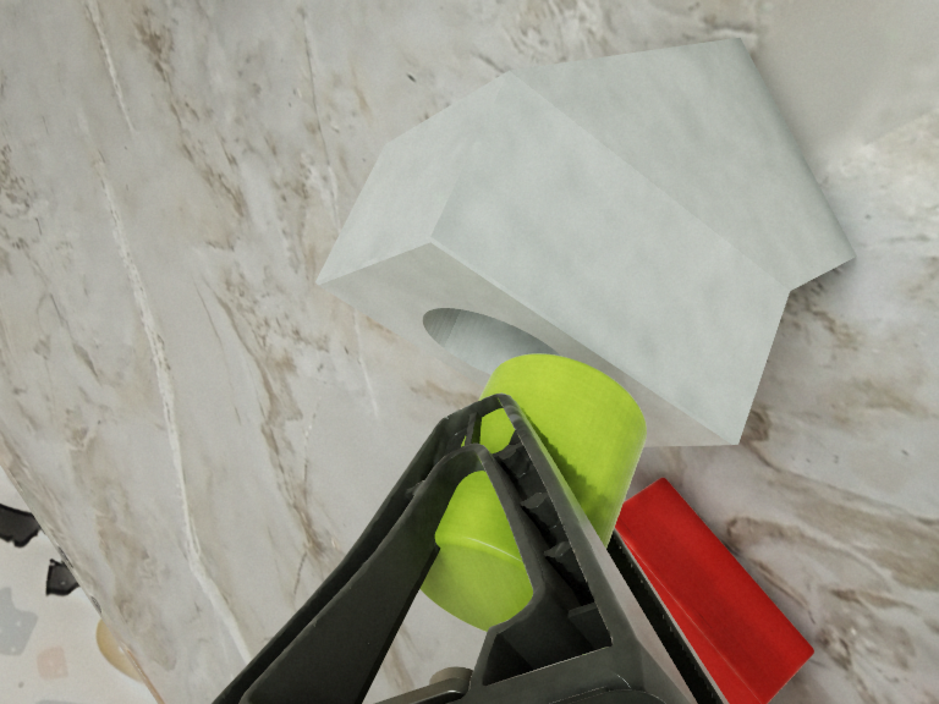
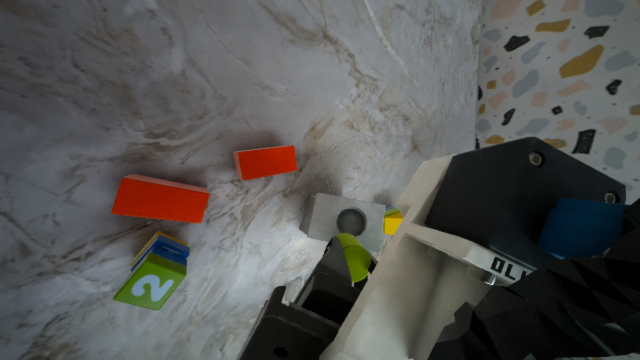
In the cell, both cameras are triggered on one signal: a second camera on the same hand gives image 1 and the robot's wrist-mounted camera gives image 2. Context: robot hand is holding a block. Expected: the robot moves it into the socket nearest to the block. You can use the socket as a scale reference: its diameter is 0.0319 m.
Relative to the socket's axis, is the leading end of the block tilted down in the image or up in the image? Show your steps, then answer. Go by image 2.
Leading end at (344, 247)
30 mm back along its center line: (351, 260)
If it were straight, that would be at (346, 249)
The difference has a component of 11.0 px down in the image
At about 1.34 px/mm, that's 11.0 / 1.34 = 8.2 mm
Its rear end leans asin(8.2 / 30) = 16° that way, so its leading end points up in the image
So: Up
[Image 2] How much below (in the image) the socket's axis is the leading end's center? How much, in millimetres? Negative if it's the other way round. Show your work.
Leading end at (344, 247), socket at (351, 221)
Gap along the axis ≈ 12.3 mm
Pushed straight in, it lands at (344, 247)
Its miss has a component of 25.8 px down in the image
Scale that way ≈ 1.01 px/mm
Offset = 25.8 / 1.01 = 25.5 mm
So: 25.5
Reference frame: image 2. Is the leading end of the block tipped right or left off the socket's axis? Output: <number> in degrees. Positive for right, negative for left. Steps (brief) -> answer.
Leading end at (344, 247)
30 mm back along its center line: (351, 260)
If it were straight, that would be at (346, 249)
The difference has a component of 4.6 px right
At about 1.27 px/mm, that's 4.6 / 1.27 = 3.6 mm
Its rear end leans asin(3.6 / 30) = 7° that way, so its leading end points left
So: -7
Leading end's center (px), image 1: (567, 407)
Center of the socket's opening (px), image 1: (497, 350)
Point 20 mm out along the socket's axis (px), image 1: (458, 442)
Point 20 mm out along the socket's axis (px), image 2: (353, 219)
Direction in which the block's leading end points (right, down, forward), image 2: [-0.05, 0.02, 1.00]
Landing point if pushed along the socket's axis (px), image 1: (592, 345)
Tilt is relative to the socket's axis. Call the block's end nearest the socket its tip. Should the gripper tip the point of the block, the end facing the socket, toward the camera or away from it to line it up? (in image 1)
Toward the camera
